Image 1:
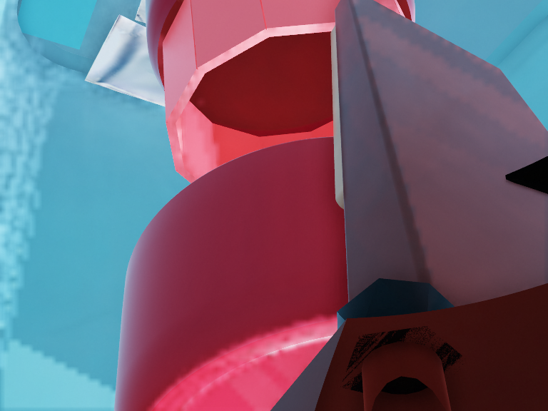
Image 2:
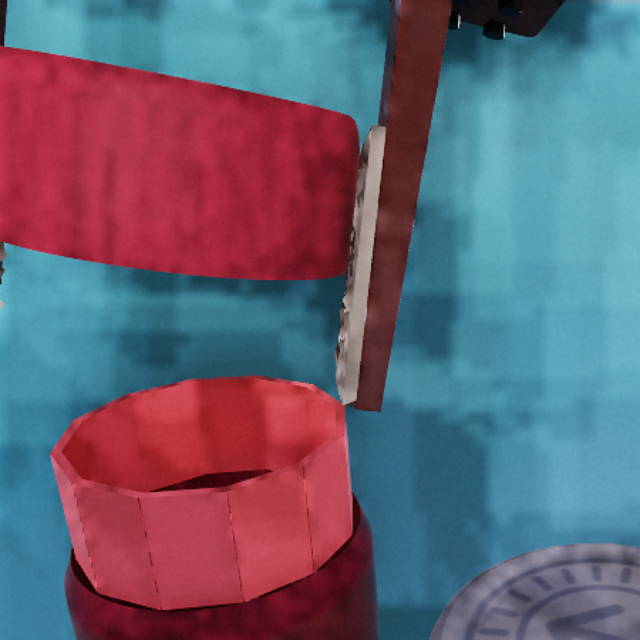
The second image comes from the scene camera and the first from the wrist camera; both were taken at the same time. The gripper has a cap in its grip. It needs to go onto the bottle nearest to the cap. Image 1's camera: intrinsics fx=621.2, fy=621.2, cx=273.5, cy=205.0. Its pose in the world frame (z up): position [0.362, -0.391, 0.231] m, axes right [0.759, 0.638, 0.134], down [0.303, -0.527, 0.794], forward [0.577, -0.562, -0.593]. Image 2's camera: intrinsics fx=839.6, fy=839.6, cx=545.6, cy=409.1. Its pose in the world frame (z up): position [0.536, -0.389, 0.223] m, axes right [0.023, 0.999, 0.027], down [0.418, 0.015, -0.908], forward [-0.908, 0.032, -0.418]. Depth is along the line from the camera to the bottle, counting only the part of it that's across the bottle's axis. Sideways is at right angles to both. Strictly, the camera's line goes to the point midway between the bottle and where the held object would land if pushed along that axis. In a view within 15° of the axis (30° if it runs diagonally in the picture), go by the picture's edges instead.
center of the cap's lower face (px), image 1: (317, 290)
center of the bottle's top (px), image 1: (303, 134)
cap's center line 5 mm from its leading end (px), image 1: (323, 321)
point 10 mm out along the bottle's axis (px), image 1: (314, 183)
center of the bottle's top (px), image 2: (207, 427)
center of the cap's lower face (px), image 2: (174, 245)
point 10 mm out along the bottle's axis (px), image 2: (197, 367)
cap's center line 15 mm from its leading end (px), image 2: (181, 137)
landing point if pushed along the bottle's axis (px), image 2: (202, 421)
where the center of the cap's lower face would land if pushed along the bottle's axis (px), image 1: (286, 134)

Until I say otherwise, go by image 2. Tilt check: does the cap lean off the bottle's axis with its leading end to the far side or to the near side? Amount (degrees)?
5° to the near side

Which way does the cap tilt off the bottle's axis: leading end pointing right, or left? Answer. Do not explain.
left

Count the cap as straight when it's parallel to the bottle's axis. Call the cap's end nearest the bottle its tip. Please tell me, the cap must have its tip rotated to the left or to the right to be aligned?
To the right.

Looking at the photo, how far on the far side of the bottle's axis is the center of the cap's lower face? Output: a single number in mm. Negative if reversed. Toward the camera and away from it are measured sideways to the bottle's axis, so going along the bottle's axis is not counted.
2.7

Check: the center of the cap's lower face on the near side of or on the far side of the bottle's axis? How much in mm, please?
2.7 mm to the far side

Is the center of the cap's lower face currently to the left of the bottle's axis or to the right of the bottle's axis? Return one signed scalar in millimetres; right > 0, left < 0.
-0.5

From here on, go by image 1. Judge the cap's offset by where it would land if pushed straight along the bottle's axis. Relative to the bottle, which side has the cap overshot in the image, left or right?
Left
